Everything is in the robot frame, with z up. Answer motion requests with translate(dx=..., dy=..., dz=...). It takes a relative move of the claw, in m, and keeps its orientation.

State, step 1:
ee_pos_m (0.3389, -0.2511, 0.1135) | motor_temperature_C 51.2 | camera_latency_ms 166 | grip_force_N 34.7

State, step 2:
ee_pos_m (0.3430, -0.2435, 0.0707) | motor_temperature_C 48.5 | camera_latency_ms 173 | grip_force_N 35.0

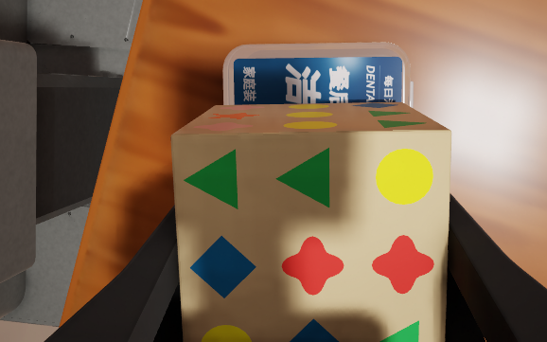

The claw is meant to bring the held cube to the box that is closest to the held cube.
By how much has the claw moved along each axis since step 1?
(0.0041, 0.0076, -0.0428)
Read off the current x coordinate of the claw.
0.3430 m
